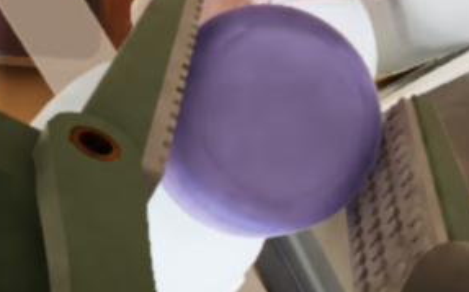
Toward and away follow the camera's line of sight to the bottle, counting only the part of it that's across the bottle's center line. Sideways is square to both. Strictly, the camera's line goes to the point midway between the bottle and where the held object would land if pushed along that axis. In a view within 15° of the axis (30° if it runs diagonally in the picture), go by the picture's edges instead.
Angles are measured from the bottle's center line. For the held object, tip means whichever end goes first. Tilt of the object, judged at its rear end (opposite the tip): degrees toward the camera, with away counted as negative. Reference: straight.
7°
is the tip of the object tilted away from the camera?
yes
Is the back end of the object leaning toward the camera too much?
Yes
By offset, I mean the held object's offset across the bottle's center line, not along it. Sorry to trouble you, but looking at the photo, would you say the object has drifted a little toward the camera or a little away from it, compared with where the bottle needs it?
toward
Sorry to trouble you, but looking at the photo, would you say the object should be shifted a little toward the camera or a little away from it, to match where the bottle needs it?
away
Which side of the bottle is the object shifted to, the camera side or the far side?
The camera side, 4 mm.
